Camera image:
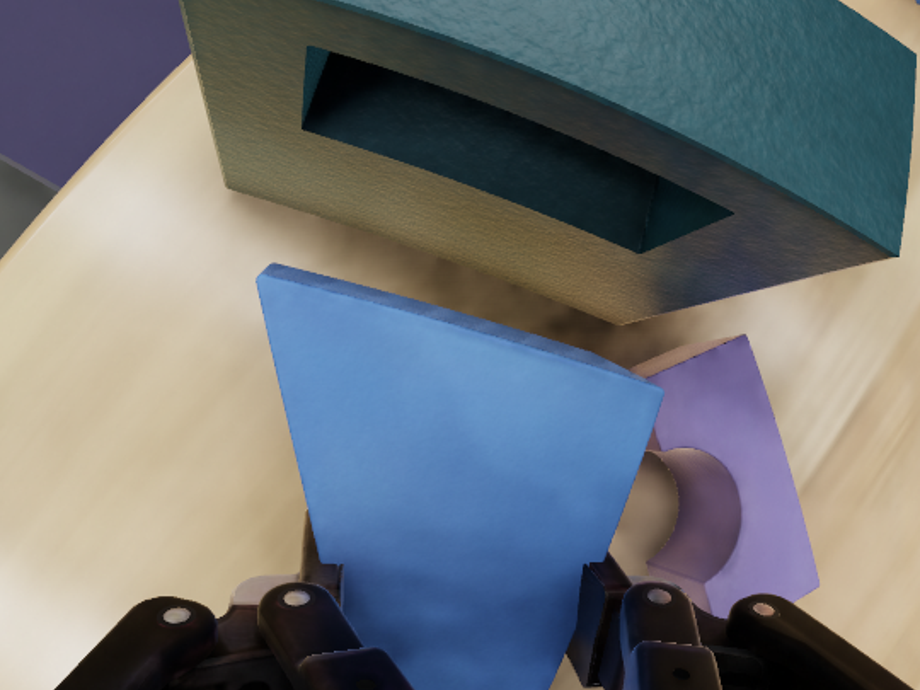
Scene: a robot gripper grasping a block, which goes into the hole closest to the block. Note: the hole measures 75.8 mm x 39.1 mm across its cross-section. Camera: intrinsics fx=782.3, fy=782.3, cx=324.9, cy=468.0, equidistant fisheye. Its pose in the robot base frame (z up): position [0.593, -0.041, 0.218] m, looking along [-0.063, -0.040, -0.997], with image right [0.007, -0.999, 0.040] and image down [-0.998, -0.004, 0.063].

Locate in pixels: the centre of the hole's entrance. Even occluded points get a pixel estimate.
(503, 159)
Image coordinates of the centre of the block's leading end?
(456, 316)
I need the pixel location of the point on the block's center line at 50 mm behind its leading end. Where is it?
(383, 556)
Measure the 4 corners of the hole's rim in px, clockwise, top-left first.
(306, 43), (736, 213), (640, 254), (300, 129)
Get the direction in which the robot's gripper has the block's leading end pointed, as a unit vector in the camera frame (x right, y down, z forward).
[0.25, -0.92, -0.29]
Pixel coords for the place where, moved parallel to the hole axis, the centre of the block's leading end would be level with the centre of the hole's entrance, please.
(498, 179)
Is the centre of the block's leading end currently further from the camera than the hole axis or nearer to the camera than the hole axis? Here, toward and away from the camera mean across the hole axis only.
Further
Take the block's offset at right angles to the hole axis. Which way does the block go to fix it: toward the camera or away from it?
Toward the camera, 10.4 mm.
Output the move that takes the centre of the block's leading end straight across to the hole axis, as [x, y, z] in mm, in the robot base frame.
[0.5, 1.7, 10.2]
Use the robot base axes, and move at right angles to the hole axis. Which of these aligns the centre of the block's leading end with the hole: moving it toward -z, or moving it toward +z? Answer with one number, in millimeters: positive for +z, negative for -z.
10.2
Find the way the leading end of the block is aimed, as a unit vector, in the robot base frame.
[0.94, -0.24, 0.24]
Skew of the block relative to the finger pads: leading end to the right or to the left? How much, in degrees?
Right, 13°
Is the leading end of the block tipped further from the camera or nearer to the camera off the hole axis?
Nearer
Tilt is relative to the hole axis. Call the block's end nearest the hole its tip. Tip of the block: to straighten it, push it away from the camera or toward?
Away
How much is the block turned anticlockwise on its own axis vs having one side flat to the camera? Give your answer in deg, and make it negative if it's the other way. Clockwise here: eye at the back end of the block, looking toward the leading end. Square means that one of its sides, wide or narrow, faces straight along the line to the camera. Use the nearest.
-12
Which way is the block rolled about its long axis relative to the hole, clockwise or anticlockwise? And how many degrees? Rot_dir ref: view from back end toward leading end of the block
Clockwise, 2°
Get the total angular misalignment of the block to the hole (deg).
14°
